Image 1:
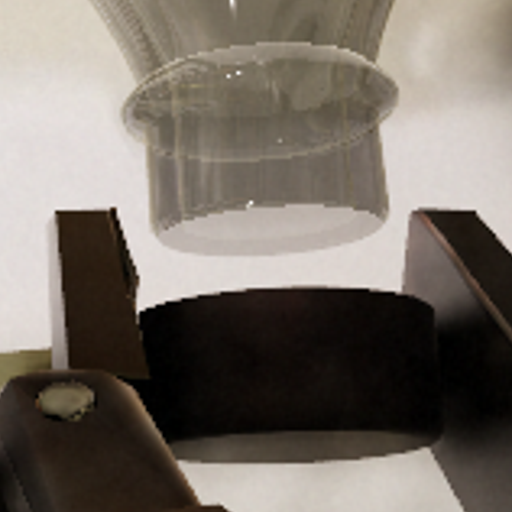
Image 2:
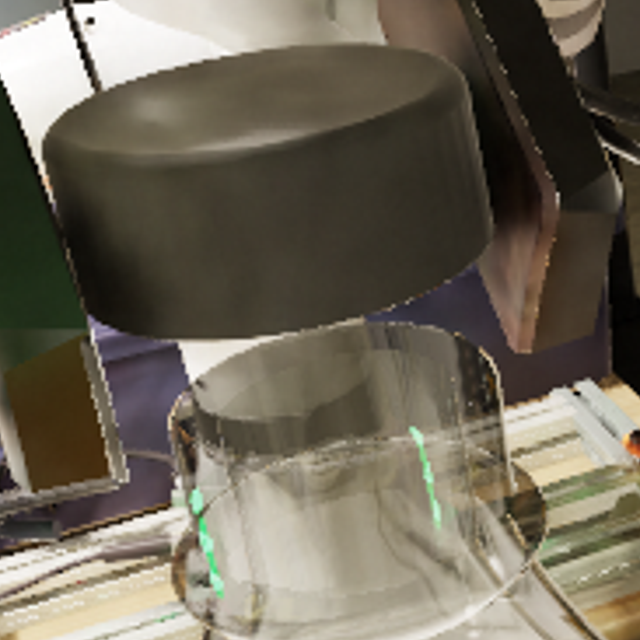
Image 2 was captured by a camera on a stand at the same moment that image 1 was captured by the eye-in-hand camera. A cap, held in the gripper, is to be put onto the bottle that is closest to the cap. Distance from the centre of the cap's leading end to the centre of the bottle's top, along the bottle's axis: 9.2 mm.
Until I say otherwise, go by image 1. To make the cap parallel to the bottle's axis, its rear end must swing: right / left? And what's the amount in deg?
0°
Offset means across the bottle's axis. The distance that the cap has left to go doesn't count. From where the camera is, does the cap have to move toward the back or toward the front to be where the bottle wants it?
back
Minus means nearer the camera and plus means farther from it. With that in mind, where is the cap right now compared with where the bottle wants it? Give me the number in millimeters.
-3.1 mm
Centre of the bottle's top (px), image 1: (268, 234)
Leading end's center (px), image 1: (278, 317)
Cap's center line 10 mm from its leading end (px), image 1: (286, 419)
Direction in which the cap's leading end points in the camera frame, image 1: [-0.01, -0.93, 0.36]
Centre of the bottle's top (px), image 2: (331, 382)
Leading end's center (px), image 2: (293, 259)
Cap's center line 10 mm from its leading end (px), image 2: (264, 131)
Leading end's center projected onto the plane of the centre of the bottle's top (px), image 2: (317, 368)
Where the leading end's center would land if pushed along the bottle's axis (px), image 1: (271, 227)
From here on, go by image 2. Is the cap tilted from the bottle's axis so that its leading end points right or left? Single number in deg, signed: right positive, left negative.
1
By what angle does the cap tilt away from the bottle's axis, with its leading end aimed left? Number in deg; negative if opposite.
-1
